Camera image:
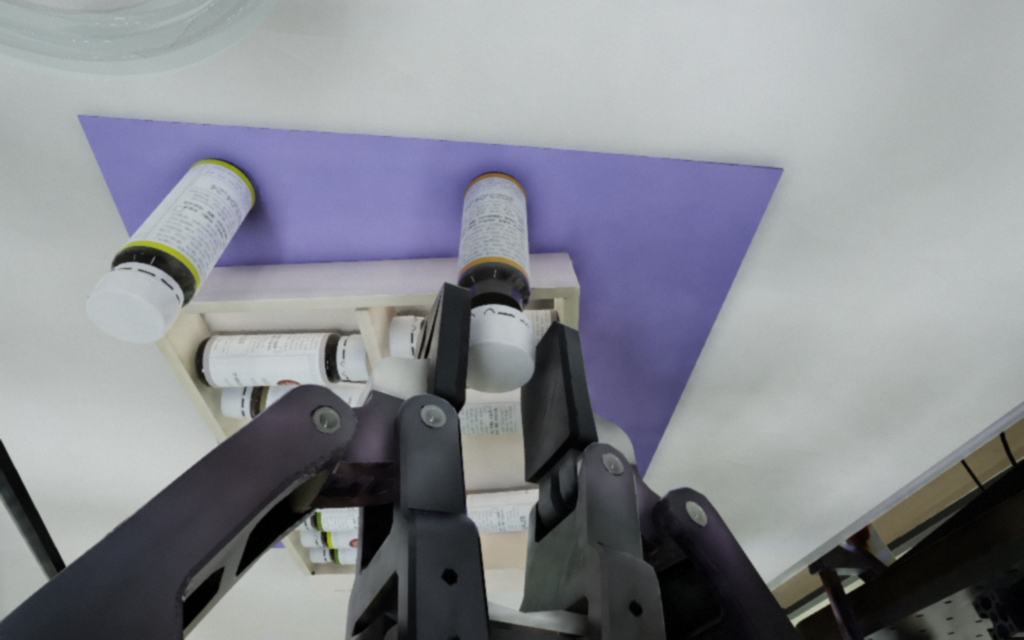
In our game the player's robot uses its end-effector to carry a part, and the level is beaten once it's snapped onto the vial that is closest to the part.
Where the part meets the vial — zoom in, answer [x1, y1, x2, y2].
[390, 160, 630, 400]
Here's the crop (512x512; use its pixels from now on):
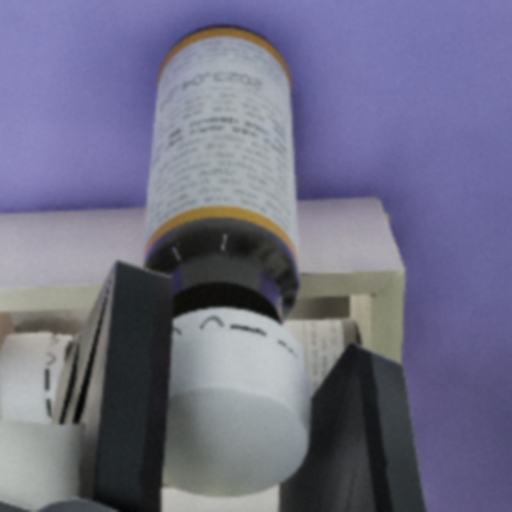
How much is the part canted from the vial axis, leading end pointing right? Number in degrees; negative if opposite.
1
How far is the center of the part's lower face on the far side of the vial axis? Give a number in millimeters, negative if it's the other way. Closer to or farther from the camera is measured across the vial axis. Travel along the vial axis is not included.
-9.7
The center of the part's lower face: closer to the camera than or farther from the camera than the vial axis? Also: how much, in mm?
9.7 mm closer
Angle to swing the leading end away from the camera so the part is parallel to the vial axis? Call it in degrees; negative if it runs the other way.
3
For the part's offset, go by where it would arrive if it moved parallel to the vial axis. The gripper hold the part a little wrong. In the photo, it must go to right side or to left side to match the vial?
Left side
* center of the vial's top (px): (219,330)
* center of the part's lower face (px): (223,364)
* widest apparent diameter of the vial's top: 127 px
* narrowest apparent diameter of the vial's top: 94 px
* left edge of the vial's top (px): (155,329)
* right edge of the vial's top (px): (282,331)
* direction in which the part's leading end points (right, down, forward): [0.00, -0.72, 0.70]
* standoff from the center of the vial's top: 17.3 mm
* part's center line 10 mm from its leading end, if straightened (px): (222,421)
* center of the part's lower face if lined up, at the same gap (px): (217,417)
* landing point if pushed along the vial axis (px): (224,278)
